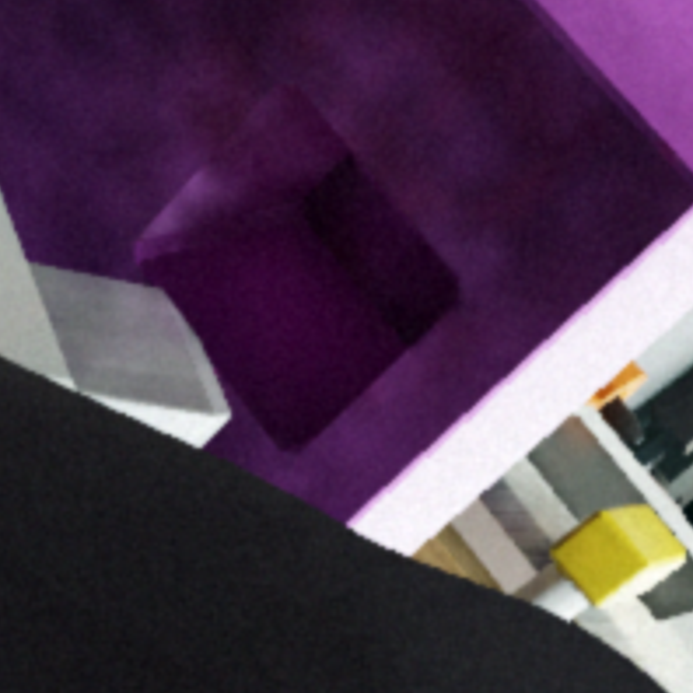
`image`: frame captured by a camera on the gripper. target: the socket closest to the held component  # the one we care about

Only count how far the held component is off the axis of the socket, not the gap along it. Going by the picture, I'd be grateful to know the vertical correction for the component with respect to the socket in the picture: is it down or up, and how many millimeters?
Up, 7 mm
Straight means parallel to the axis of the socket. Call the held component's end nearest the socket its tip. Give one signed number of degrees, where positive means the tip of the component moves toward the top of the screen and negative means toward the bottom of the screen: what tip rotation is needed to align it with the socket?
21
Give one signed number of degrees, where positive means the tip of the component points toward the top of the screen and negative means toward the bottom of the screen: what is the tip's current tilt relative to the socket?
-21
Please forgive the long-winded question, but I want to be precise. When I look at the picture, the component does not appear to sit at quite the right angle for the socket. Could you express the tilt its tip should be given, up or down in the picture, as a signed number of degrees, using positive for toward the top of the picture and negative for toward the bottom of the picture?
+21°
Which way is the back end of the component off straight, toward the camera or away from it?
Away from the camera, by 9°.
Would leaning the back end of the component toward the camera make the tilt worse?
No
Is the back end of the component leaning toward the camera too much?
No
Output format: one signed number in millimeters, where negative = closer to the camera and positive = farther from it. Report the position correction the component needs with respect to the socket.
3
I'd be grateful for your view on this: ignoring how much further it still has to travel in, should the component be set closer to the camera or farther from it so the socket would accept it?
farther
